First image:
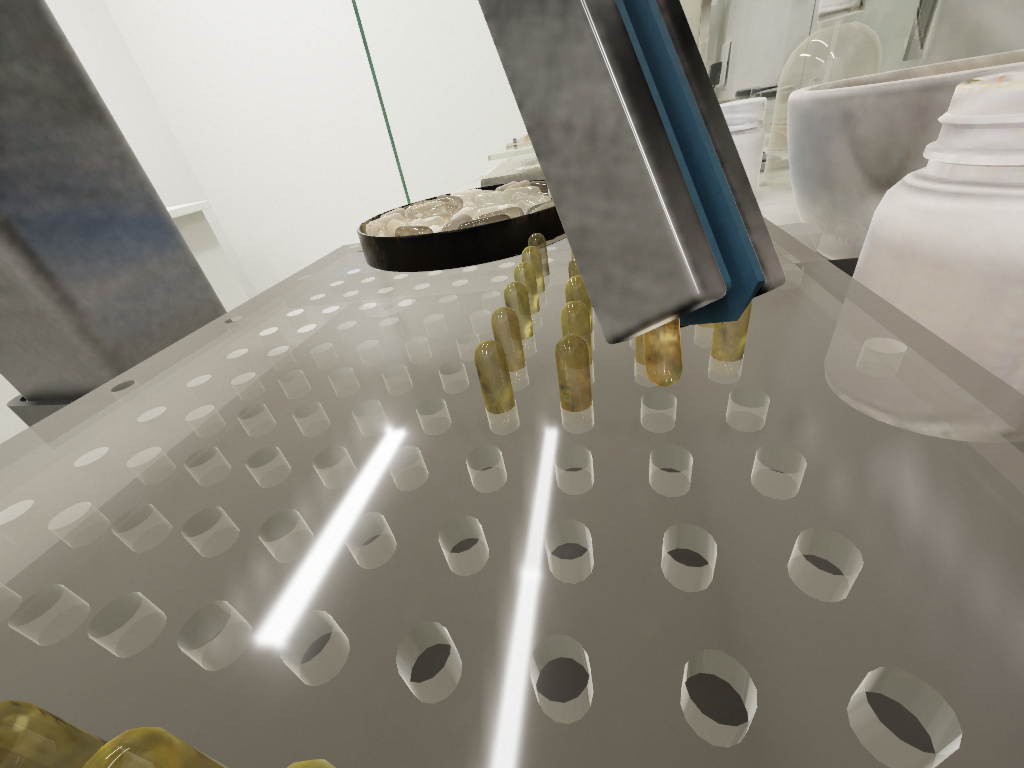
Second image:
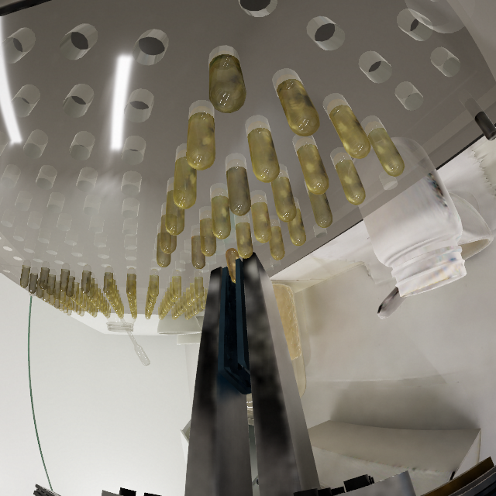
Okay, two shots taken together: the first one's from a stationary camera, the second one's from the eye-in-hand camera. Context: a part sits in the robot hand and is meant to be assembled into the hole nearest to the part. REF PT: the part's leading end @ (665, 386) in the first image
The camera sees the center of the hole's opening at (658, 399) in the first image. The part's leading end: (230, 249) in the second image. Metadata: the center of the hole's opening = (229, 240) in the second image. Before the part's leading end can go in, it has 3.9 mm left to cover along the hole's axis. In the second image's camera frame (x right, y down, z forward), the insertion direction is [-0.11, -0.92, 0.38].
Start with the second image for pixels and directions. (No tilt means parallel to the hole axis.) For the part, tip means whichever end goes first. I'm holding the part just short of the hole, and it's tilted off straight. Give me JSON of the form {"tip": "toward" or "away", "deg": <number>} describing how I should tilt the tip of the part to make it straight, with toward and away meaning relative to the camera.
{"tip": "toward", "deg": 23}
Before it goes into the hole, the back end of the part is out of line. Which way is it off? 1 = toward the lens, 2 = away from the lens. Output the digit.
1
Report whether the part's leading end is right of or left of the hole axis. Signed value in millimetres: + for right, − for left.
0.2
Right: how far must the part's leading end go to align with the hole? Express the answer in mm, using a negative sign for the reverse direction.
-0.2
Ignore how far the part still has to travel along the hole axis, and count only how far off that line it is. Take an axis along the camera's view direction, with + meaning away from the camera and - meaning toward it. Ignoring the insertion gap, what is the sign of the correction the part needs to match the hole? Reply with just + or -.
-
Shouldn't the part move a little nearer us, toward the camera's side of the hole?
Yes
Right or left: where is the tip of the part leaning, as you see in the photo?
left
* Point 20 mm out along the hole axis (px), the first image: (663, 299)
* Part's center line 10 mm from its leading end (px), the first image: (661, 331)
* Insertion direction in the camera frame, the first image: [0.16, 0.83, 0.54]
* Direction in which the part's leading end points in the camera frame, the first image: [0.14, 0.98, 0.17]
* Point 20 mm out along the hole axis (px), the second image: (233, 281)
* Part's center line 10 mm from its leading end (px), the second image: (234, 265)
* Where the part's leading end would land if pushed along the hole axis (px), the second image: (230, 242)
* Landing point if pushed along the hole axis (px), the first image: (664, 404)
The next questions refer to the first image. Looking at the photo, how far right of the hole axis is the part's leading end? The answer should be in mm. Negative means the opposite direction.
1.0
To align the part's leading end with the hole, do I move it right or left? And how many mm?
1.0 mm left
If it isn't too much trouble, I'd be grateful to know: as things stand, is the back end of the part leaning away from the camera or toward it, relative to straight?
Away
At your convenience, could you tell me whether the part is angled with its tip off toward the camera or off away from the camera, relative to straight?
Toward
